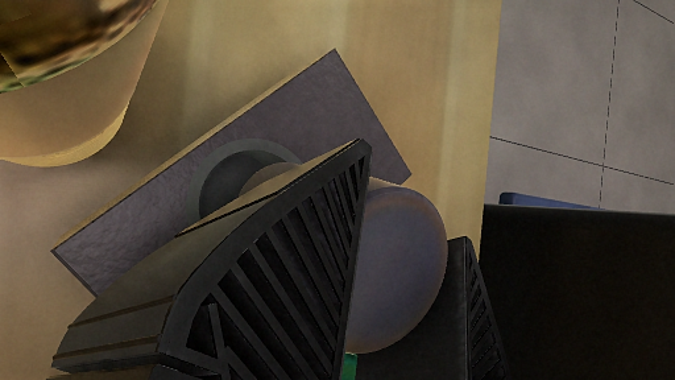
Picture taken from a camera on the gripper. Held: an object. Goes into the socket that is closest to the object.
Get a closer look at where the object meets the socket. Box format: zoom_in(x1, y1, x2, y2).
zoom_in(130, 30, 440, 340)
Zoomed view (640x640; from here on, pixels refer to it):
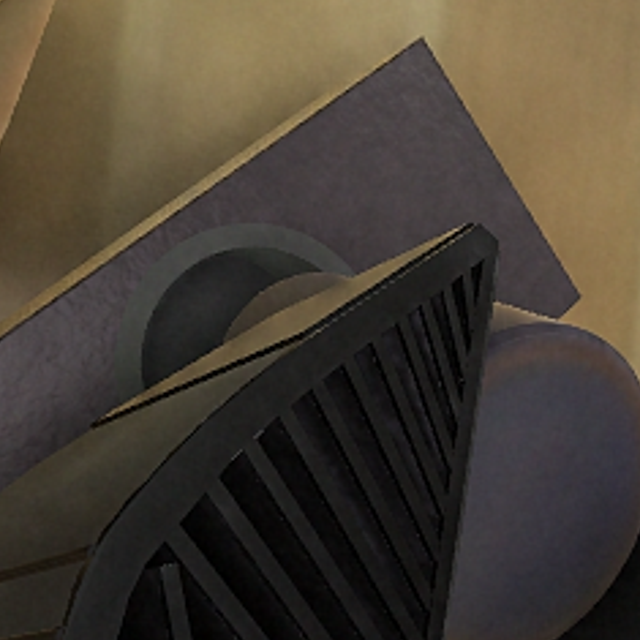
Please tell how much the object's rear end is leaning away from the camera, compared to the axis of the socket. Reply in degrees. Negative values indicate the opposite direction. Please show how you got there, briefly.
Leading end at x=313, y=373
30 mm back along its center line: x=437, y=452
If it were straight, that would be at x=421, y=390
The difference has a component of 29.2 px away from the camera
At about 8.67 px/mm, that's 29.2 / 8.67 = 3.4 mm
Its rear end leans asin(3.4 / 30) = 7° that way, so its leading end points toward the camera
Answer: 7
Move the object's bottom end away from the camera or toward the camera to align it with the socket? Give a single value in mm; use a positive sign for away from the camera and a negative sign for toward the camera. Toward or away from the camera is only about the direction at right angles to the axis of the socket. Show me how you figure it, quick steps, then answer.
Leading end at x=313, y=373, socket at x=259, y=362
Gap along the axis ≈ 14.4 mm
Pushed straight in, it lands at x=276, y=367
Its miss has a component of 17.9 px away from the camera
Scale that way ≈ 6.78 px/mm
Offset = 17.9 / 6.78 = 2.6 mm
Answer: -2.6
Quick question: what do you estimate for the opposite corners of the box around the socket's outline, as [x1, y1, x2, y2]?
[141, 246, 364, 477]
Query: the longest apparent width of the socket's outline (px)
231 px
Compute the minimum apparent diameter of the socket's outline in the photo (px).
222 px
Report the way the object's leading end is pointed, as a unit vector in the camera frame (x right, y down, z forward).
[-0.52, -0.23, 0.82]
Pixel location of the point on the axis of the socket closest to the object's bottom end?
x=294, y=367
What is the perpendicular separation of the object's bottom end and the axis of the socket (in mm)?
2.7 mm
